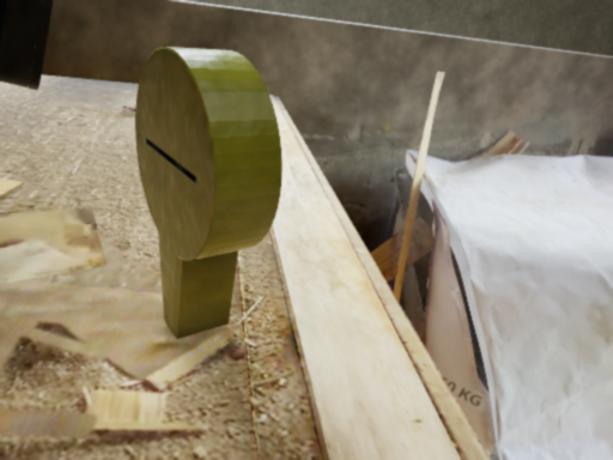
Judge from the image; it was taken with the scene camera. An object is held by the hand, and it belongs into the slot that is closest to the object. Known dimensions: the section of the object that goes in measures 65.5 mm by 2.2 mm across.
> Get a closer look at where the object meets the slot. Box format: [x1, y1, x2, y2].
[0, 60, 330, 390]
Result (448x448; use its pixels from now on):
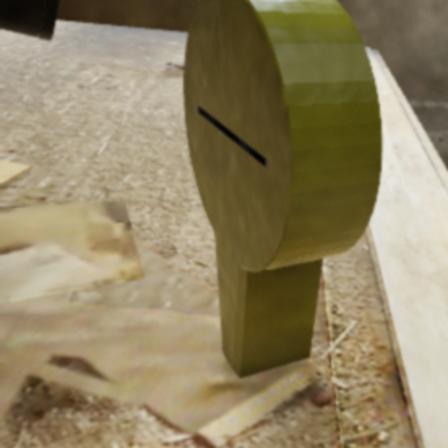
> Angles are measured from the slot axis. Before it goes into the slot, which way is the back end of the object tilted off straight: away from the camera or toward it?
The back end is tilted 8° away from the camera.
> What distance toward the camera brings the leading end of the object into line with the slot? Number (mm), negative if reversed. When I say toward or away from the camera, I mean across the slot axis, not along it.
6.6
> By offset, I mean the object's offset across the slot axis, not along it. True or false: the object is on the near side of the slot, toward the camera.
False
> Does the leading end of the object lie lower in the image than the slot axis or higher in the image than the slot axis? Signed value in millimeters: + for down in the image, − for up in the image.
32.6
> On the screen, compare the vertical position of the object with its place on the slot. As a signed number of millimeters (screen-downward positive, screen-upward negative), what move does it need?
-32.6 mm
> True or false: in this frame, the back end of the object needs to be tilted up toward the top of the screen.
False
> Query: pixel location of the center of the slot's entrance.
(228, 133)
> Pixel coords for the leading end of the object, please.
(134, 235)
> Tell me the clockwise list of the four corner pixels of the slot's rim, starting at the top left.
(198, 105), (265, 158), (265, 167), (198, 112)
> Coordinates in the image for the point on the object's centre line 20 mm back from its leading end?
(70, 242)
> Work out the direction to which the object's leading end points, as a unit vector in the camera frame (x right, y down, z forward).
[0.88, -0.10, 0.46]
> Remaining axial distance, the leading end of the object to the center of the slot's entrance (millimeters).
36.9 mm
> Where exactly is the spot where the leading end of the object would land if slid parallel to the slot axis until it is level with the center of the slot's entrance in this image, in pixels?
(235, 219)
